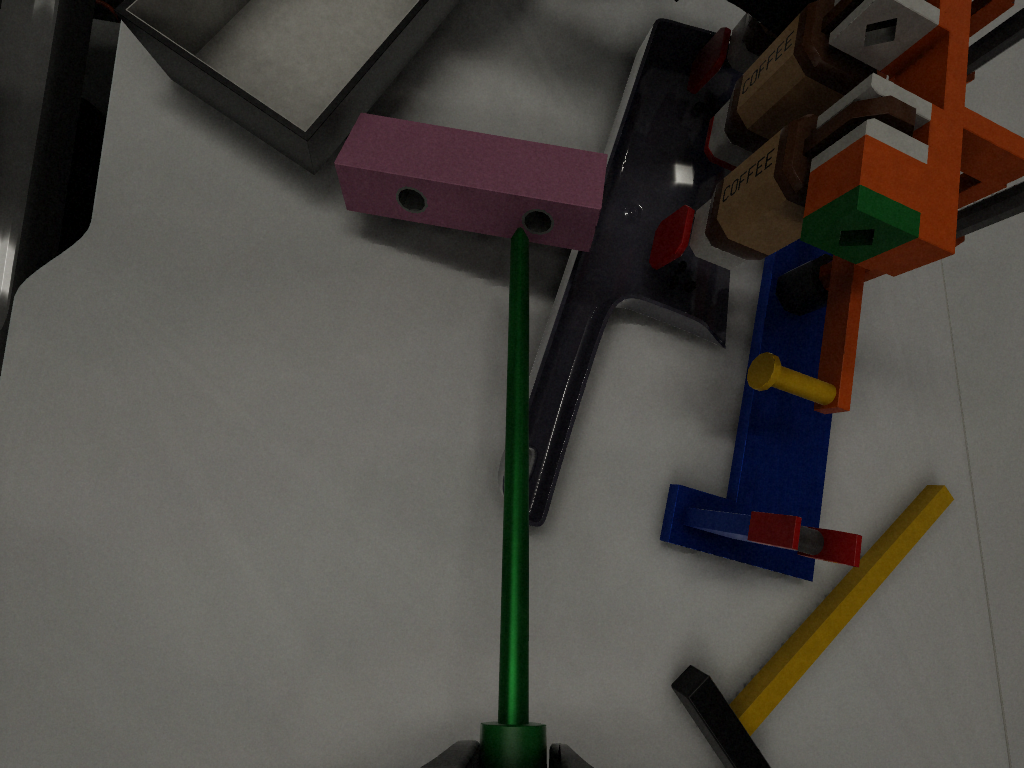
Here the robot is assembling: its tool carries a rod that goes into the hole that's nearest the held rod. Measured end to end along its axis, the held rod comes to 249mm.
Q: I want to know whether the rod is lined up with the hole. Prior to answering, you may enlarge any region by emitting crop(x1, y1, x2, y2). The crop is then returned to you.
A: crop(460, 170, 570, 280)
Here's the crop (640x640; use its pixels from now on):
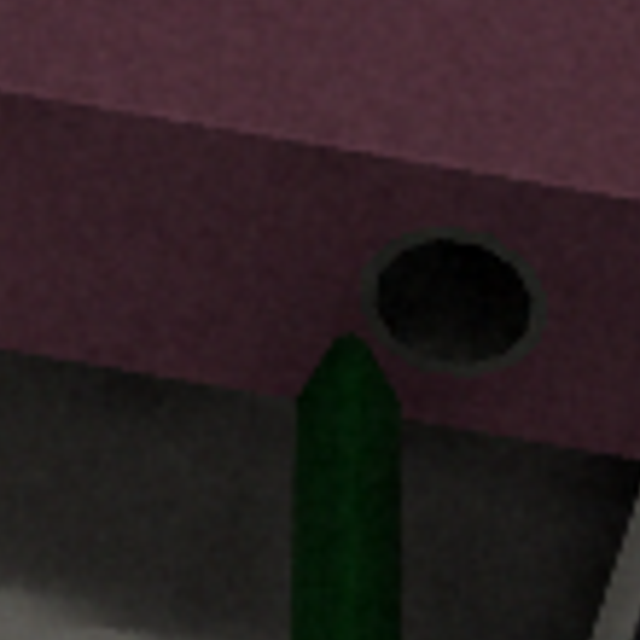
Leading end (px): x=349, y=345
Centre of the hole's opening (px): x=453, y=303
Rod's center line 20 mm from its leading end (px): x=346, y=518
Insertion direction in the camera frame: [0.17, -0.85, 0.50]
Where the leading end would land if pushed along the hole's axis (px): x=361, y=291
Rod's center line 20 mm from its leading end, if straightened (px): x=310, y=516

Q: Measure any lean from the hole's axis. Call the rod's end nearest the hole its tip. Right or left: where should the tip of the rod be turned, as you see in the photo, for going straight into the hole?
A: right

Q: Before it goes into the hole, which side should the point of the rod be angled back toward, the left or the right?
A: It should be angled back toward the right.
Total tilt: 9°
